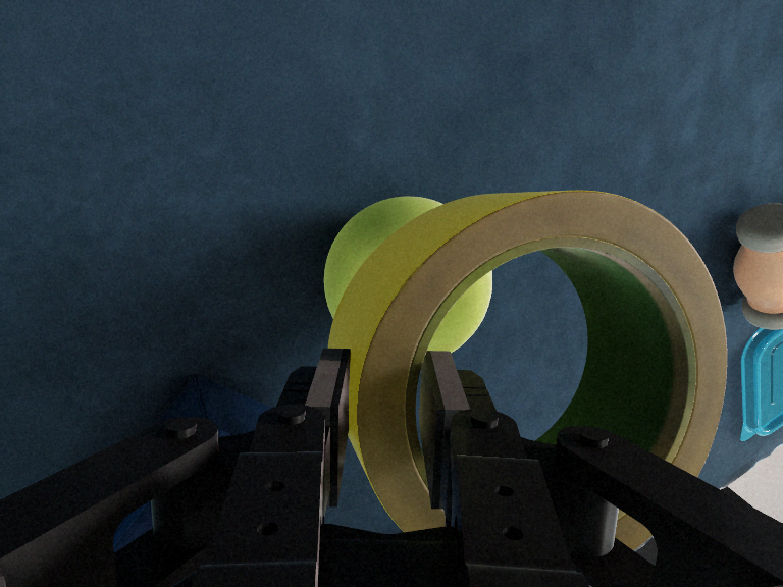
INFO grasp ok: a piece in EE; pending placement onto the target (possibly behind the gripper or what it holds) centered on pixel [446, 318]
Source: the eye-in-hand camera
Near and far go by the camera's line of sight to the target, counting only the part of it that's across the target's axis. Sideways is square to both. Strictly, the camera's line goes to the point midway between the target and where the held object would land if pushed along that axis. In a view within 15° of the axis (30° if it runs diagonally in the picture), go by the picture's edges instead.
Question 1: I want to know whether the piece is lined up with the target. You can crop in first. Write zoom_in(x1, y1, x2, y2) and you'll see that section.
zoom_in(250, 177, 660, 587)
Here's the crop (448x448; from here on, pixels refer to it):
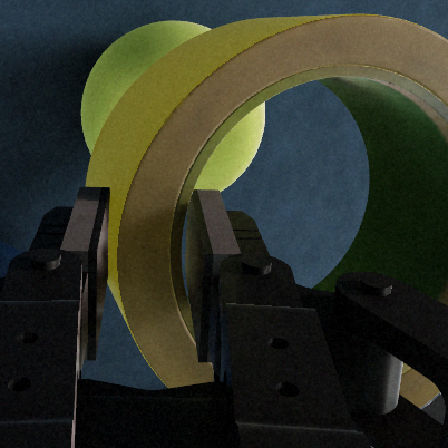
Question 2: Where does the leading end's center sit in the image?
[256, 189]
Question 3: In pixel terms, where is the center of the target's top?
[215, 154]
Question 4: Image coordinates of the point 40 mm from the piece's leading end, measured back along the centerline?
[320, 227]
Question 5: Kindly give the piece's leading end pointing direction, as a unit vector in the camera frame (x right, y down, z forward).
[-0.24, -0.14, 0.96]
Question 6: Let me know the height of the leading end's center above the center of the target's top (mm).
18 mm
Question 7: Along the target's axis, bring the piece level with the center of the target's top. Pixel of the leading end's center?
[228, 162]
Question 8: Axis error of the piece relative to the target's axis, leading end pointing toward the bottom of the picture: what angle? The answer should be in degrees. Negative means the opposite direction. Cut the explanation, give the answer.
6
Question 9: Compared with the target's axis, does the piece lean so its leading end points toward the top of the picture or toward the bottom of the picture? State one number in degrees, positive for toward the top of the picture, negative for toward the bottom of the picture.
-6
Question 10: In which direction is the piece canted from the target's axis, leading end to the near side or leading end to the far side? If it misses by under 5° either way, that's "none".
far side
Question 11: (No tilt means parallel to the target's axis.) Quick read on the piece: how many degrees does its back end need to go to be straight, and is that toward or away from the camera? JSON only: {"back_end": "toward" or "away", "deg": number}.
{"back_end": "away", "deg": 20}
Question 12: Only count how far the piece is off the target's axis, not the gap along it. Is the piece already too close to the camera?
No
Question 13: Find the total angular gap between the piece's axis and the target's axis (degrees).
21°
